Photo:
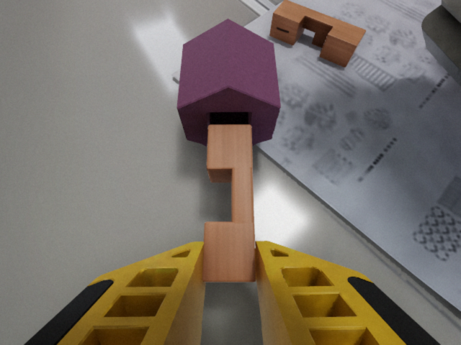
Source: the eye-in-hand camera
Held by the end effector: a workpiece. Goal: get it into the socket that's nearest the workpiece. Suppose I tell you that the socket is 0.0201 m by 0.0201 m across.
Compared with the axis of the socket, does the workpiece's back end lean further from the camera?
yes

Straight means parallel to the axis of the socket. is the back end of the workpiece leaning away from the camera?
yes

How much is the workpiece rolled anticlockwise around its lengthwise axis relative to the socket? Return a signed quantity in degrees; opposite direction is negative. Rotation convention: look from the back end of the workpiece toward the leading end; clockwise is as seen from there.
1

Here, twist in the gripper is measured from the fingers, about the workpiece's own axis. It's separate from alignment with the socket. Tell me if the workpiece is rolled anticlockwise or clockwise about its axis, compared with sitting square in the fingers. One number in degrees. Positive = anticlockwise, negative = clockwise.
0

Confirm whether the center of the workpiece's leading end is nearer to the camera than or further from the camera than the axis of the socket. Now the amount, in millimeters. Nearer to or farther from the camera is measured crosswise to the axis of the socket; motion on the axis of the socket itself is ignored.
further, 0.2 mm

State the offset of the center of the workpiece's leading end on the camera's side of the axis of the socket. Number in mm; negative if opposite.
-0.2

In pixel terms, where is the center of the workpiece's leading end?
(230, 134)

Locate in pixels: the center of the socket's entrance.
(229, 125)

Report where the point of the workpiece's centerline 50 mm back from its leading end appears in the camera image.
(229, 247)

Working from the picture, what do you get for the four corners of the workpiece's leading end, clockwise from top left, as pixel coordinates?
(207, 123), (251, 123), (249, 143), (211, 143)

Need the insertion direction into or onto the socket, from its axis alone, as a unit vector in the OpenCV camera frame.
[-0.01, -0.91, 0.41]

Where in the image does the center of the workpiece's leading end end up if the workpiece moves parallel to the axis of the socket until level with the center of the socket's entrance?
(230, 125)

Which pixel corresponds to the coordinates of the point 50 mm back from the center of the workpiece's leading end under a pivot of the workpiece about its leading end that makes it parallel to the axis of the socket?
(231, 246)

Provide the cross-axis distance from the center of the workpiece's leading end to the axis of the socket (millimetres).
0.5 mm
